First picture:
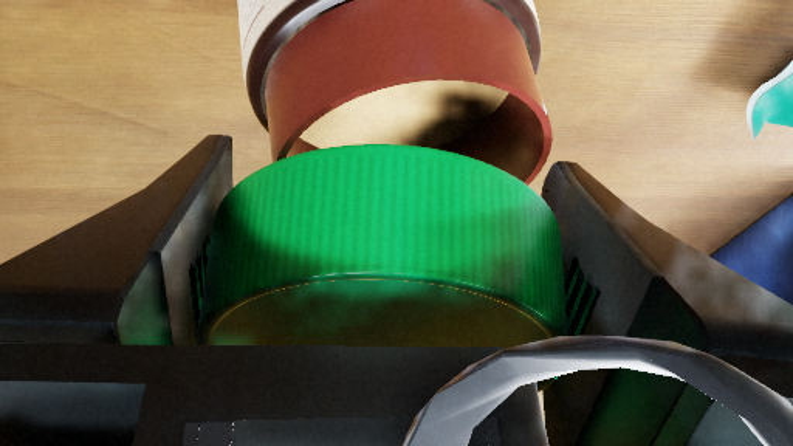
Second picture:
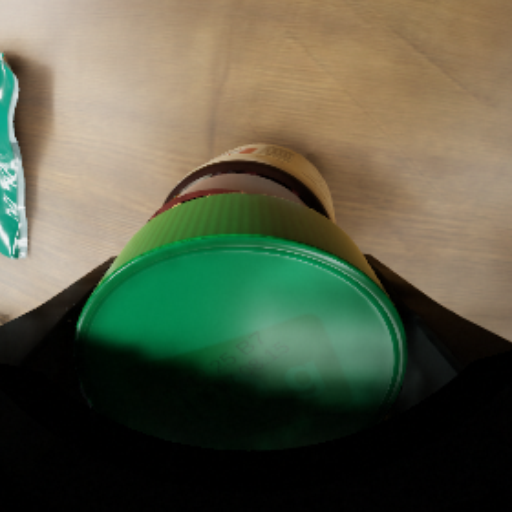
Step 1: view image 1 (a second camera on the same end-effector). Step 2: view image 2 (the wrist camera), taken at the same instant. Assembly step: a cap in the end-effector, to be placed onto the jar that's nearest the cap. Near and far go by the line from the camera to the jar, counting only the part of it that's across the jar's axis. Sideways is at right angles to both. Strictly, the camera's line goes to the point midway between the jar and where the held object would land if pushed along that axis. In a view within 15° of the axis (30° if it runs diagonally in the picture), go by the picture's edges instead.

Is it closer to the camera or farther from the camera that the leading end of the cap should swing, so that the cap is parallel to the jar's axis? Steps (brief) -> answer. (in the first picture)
Leading end at [386, 248]
20 mm back along its center line: [382, 341]
If it were straight, that would be at [402, 342]
The difference has a component of 2.1 px closer to the camera
At about 2.08 px/mm, that's 2.1 / 2.08 = 1.0 mm
Its tail end leans asin(1.0 / 20) = 3° that way, so its leading end points farther from the camera
Answer: Closer
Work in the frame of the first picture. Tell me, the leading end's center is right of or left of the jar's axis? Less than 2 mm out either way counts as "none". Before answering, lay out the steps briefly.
Leading end at [386, 248], jar at [414, 168]
Gap along the axis ≈ 18.7 mm
Pushed straight on, it lands at [373, 171]
Its miss has a component of 41.2 px left
Scale that way ≈ 4.77 px/mm
Offset = 41.2 / 4.77 = 8.6 mm
Answer: Left
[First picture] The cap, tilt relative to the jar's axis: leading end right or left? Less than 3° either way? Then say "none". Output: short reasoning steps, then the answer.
Leading end at [386, 248]
20 mm back along its center line: [382, 341]
If it were straight, that would be at [402, 342]
The difference has a component of 19.4 px left
At about 5.4 px/mm, that's 19.4 / 5.4 = 3.6 mm
Its tail end leans asin(3.6 / 20) = 10° that way, so its leading end points right
Answer: Right
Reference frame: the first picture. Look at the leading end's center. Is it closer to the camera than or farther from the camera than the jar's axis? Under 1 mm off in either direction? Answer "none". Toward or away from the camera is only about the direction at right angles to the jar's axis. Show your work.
The first picture: leading end at [386, 248], jar at [414, 168]
The second picture: leading end at [241, 324], jar at [224, 286]
Let g be the gap along the axis, d the offset away from the first picture's camera, and s the offset to the right in the first picture
s ≈ -8.6 mm
In the first picture it looks 14.5 mm out along the axis: 0.83 g + 0.55 d + 0.02 s = 14.5
In the second picture it looks 6.7 mm out along the axis: 0.52 g - 0.68 d + 0.51 s = 6.7
Solving: g = 18.9 mm, d = -1.8 mm
Answer: Closer
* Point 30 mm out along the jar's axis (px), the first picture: [440, 295]
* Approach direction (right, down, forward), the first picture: [-0.16, -0.85, 0.50]
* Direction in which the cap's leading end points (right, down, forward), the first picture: [0.03, -0.84, 0.54]
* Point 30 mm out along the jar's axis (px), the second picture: [192, 345]
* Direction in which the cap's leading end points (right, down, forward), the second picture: [0.00, -0.18, 0.98]
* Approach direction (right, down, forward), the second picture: [0.18, -0.16, 0.97]
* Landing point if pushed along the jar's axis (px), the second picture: [254, 289]
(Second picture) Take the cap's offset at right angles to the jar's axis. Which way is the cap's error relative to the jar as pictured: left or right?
Right
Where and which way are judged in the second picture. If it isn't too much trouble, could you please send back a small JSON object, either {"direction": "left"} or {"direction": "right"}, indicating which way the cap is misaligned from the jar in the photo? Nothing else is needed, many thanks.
{"direction": "right"}
